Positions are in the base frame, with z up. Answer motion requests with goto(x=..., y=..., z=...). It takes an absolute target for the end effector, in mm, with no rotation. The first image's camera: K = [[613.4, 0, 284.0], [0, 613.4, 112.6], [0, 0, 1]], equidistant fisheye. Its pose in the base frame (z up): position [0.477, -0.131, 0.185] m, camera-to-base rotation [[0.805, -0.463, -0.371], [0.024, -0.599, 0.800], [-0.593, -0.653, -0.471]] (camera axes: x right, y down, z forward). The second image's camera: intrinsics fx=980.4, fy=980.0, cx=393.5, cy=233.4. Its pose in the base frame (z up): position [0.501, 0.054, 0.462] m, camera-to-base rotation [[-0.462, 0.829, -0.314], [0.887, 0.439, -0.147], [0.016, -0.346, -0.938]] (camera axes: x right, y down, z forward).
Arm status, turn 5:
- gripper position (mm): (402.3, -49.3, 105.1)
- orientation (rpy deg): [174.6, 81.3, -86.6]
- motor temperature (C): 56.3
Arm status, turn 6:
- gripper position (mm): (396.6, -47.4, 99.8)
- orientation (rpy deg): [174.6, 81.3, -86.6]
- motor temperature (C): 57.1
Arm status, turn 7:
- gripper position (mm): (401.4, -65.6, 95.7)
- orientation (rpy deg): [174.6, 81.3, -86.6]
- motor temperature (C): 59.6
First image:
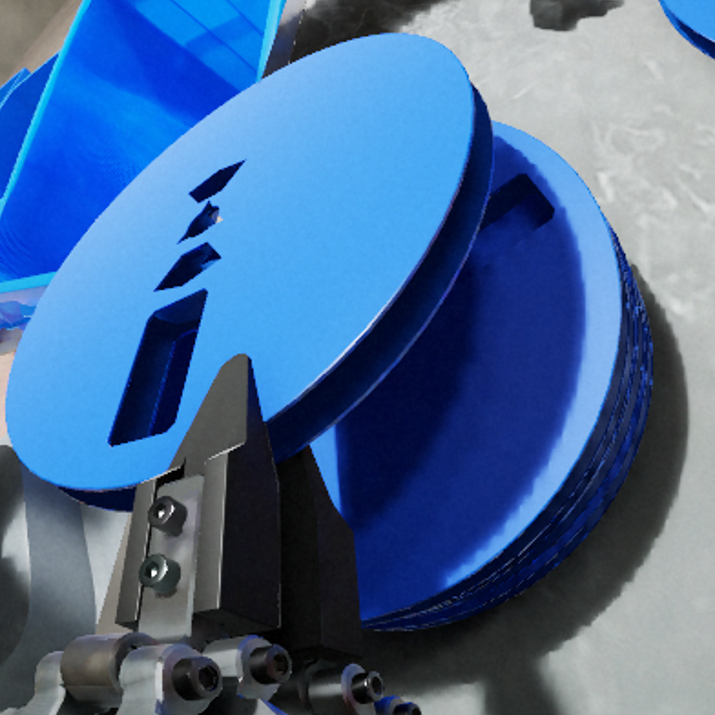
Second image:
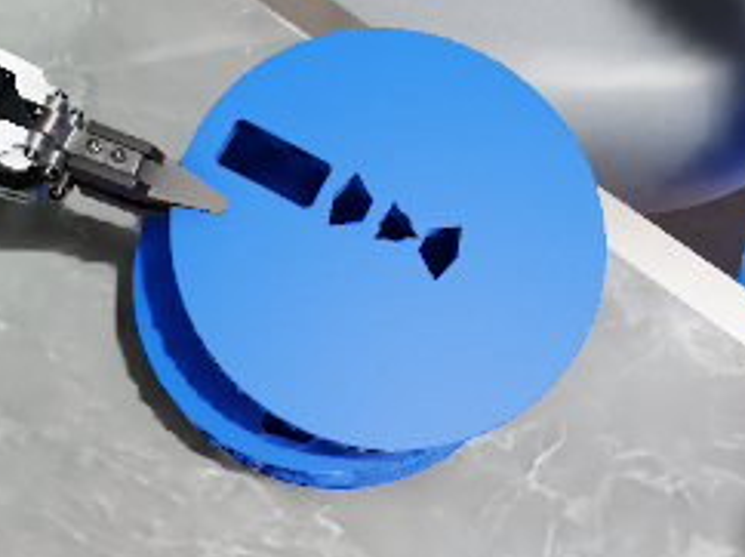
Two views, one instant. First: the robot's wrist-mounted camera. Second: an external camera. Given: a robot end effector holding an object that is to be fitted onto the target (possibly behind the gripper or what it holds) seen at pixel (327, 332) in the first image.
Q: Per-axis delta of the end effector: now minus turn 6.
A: (4.8, -18.2, -4.1)
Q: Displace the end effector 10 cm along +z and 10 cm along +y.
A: goto(x=401.4, y=34.4, z=195.7)
